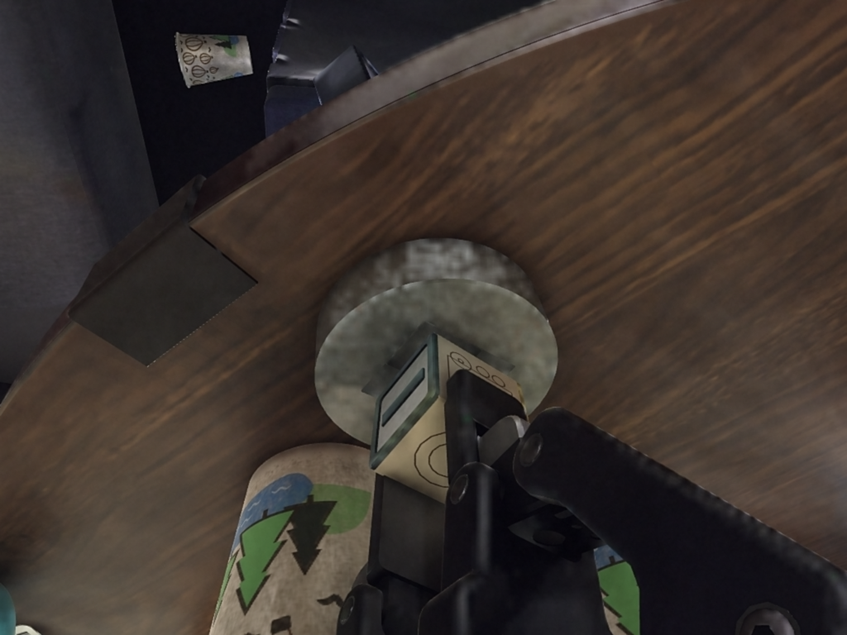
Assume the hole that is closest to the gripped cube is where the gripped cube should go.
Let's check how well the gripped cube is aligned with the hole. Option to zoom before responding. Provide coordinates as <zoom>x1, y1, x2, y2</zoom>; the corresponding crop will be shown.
<zoom>310, 240, 640, 570</zoom>
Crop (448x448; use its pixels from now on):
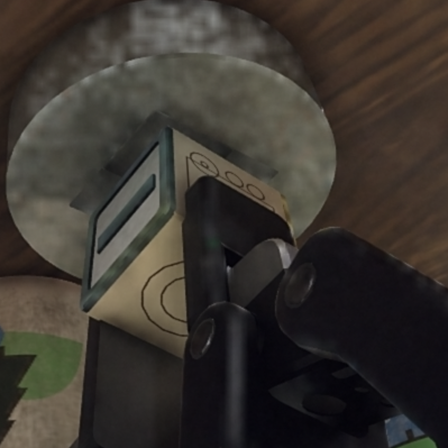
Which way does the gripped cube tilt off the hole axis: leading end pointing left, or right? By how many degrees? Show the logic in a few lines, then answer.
Leading end at (186, 205)
10 mm back along its center line: (187, 234)
If it were straight, that would be at (192, 241)
The difference has a component of 3.7 px left
At about 4.87 px/mm, that's 3.7 / 4.87 = 0.8 mm
Its tail end leans asin(0.8 / 10) = 5° that way, so its leading end points right
Answer: 5 degrees right
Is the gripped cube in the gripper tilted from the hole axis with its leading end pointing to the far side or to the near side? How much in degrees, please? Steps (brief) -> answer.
Leading end at (186, 205)
10 mm back along its center line: (187, 234)
If it were straight, that would be at (192, 241)
The difference has a component of 6.0 px to the near side
At about 3.21 px/mm, that's 6.0 / 3.21 = 1.9 mm
Its tail end leans asin(1.9 / 10) = 11° that way, so its leading end points to the far side
Answer: 11 degrees to the far side
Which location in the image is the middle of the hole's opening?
(173, 188)
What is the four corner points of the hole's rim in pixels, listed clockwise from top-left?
(154, 109), (279, 171), (189, 256), (67, 205)
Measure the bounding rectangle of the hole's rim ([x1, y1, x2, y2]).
[67, 109, 279, 256]
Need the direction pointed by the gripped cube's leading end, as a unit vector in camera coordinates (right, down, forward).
[0.00, -0.49, 0.87]
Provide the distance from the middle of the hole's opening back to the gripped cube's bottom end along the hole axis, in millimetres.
5.5
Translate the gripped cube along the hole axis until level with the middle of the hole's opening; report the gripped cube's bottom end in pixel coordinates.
(182, 187)
